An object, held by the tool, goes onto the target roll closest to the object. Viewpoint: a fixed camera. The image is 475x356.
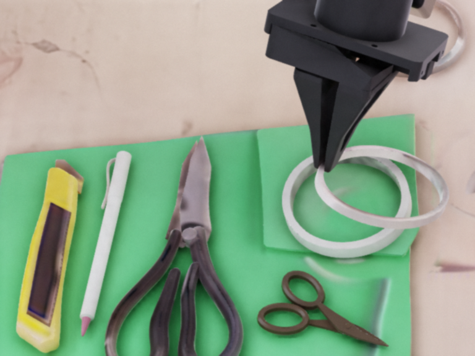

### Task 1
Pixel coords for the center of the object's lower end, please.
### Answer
[380, 191]

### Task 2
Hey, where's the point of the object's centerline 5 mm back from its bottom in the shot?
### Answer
[381, 184]

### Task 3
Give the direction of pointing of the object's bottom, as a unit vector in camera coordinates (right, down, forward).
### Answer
[-0.15, 0.80, 0.58]

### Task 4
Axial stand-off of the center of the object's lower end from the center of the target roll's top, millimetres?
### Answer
18 mm

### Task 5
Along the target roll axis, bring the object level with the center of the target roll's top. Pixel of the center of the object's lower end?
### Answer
[381, 208]

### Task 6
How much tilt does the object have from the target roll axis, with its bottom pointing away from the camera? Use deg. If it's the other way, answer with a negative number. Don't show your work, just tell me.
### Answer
-14

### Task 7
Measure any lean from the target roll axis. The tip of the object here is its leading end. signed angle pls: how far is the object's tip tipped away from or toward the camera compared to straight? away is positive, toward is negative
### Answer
-14°

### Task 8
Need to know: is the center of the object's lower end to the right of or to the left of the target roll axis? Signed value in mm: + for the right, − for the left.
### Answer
24

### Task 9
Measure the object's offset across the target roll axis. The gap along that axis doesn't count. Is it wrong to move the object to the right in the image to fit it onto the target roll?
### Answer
Yes

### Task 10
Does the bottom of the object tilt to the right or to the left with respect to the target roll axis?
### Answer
left

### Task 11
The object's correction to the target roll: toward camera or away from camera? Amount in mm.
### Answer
Away from camera, 13 mm.

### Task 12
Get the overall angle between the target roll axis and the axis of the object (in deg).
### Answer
20
